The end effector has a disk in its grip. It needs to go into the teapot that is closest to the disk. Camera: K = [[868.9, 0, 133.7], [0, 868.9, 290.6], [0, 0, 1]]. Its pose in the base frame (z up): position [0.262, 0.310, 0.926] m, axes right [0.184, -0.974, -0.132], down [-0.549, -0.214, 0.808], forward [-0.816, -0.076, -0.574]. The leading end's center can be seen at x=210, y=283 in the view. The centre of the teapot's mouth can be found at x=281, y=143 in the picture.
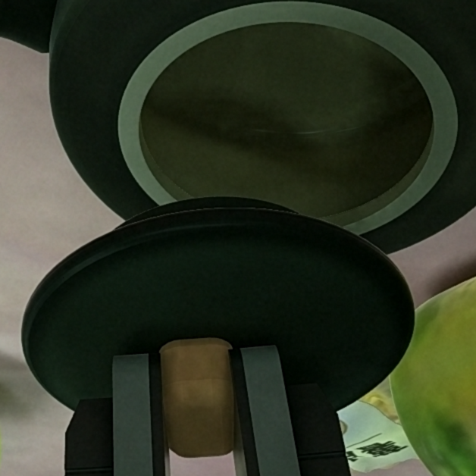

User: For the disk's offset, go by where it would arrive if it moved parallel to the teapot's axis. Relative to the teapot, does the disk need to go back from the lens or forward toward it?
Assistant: Forward toward the lens, 5.8 mm.
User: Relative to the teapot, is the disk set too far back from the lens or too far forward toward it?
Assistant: Too far back from the lens, 5.8 mm.
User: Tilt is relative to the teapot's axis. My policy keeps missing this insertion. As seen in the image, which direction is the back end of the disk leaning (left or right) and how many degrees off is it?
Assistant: Right, 8.3 degrees
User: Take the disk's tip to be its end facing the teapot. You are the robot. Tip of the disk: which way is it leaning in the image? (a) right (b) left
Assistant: b
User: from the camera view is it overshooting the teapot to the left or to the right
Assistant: to the left
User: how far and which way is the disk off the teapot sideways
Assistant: 10.2 mm left
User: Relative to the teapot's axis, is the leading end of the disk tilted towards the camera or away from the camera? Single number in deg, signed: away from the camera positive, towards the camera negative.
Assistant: +1.4
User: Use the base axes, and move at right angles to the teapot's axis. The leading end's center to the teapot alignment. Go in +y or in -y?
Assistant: -y
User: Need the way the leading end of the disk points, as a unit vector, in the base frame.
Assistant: [-0.06, 0.13, -0.99]
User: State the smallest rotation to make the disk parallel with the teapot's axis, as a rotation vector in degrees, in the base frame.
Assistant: [-8, -3, 0]
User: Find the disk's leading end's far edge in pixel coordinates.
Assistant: x=209, y=353
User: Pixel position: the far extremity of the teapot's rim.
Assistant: x=271, y=235
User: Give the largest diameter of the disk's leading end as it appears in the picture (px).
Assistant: 258
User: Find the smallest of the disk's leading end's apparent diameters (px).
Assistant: 158
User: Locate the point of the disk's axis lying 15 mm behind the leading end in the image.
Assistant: x=216, y=360
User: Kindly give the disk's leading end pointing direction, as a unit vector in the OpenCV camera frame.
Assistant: [-0.01, -0.80, 0.60]
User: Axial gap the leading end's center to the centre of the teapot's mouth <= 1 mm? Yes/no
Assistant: No
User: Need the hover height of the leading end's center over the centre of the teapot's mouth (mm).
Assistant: 27.2
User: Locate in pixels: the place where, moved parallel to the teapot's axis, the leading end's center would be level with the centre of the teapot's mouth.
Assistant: x=222, y=163
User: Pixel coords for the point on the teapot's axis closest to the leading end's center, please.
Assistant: x=275, y=266
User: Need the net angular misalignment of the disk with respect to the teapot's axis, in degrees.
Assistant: 8.4
